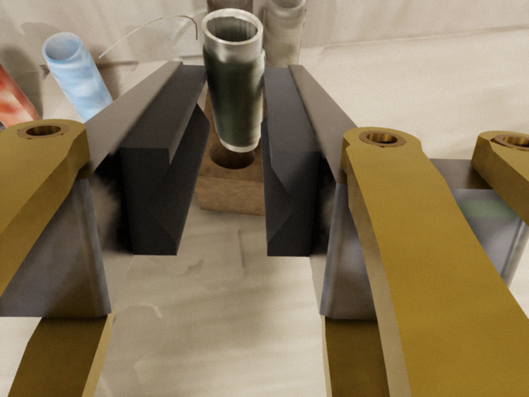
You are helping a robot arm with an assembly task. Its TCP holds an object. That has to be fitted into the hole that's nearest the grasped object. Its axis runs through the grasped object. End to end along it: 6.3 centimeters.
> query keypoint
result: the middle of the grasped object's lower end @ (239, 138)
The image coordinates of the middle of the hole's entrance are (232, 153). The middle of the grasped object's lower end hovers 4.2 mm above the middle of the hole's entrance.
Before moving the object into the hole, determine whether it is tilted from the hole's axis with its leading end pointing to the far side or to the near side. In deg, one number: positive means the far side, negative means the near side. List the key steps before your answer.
If it were straight, the object would be seen about 32° from end-on
It's seen about 26° from end-on
Its back end leans 32 - 26 = 6° to the near side, so its leading end points to the far side
Final answer: 6
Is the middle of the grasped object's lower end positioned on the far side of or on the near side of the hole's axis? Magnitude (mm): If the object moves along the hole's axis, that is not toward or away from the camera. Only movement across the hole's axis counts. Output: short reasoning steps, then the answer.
Leading end at (239, 138), hole at (232, 153)
Gap along the axis ≈ 4.2 mm
Pushed straight in, it lands at (239, 144)
Its miss has a component of 9.1 px to the far side
Scale that way ≈ 2.21 px/mm
Offset = 9.1 / 2.21 = 4.1 mm
Final answer: Far side, 4.1 mm
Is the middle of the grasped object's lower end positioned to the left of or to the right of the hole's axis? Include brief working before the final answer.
Leading end at (239, 138), hole at (232, 153)
Gap along the axis ≈ 4.2 mm
Pushed straight in, it lands at (239, 144)
Its miss has a component of 8.0 px right
Scale that way ≈ 2.54 px/mm
Offset = 8.0 / 2.54 = 3.1 mm
Final answer: Right
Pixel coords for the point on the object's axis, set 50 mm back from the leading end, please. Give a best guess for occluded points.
(234, 58)
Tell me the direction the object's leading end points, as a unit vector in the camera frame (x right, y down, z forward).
[-0.03, 0.30, 0.95]
